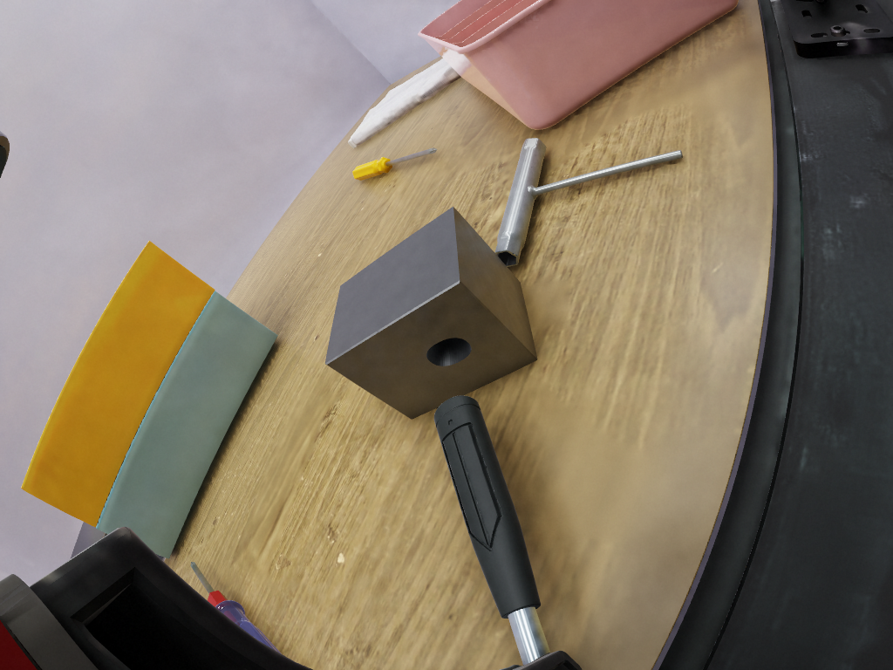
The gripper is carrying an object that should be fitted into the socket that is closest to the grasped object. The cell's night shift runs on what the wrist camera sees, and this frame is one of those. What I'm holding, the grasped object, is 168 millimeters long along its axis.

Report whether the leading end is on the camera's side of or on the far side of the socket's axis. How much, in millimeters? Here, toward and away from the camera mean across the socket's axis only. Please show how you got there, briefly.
Leading end at (455, 407), socket at (448, 352)
Gap along the axis ≈ 22.9 mm
Pushed straight in, it lands at (452, 362)
Its miss has a component of 10.3 px away from the camera
Scale that way ≈ 1.55 px/mm
Offset = 10.3 / 1.55 = 6.6 mm
Answer: far side, 6.6 mm
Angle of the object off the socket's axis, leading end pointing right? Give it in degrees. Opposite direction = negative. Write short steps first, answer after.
Leading end at (455, 407)
50 mm back along its center line: (490, 520)
If it were straight, that would be at (461, 530)
The difference has a component of 29.4 px right
At about 3.05 px/mm, that's 29.4 / 3.05 = 9.6 mm
Its rear end leans asin(9.6 / 50) = 11° that way, so its leading end points left
Answer: -11
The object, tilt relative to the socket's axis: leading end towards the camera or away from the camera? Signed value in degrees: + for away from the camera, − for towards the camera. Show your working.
If it were straight, the object would be seen about 56° from end-on
It's seen about 51° from end-on
Its rear end leans 56 - 51 = 5° towards the camera, so its leading end points away from the camera
Answer: +5
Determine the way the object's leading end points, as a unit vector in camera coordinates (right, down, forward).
[-0.22, -0.63, 0.74]
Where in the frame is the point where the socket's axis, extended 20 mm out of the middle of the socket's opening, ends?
(450, 391)
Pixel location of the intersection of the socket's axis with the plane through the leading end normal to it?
(451, 398)
